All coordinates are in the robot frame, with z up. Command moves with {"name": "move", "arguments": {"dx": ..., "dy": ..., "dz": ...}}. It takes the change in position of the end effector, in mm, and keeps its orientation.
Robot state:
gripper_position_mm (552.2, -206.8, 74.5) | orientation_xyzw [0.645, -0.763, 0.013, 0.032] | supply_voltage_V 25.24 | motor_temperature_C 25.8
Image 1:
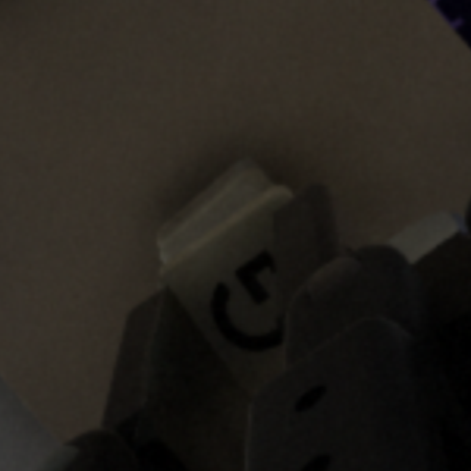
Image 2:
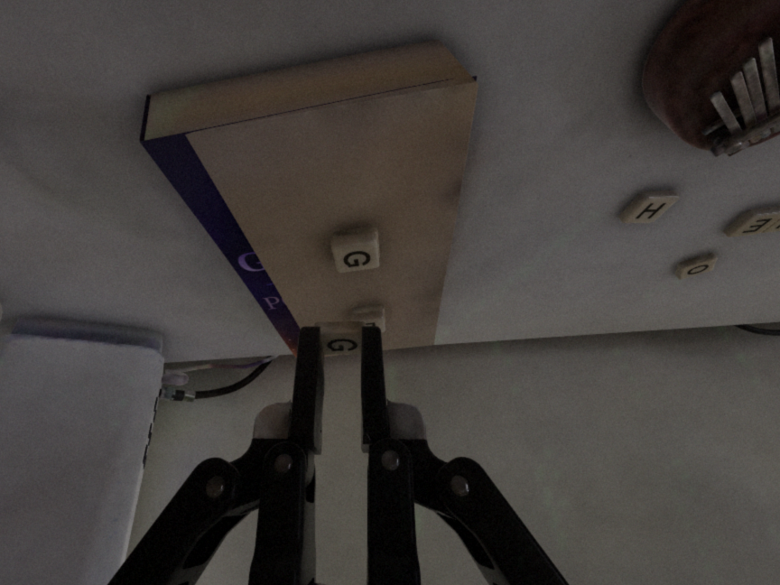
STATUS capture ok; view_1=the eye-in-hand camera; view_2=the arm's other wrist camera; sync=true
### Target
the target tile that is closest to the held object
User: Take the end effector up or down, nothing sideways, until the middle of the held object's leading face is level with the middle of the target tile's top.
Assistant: {"name": "move", "arguments": {"dx": 0.0, "dy": 0.0, "dz": -32.8}}

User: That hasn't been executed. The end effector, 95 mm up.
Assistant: {"name": "move", "arguments": {"dx": 0.0, "dy": 0.0, "dz": 95.0}}
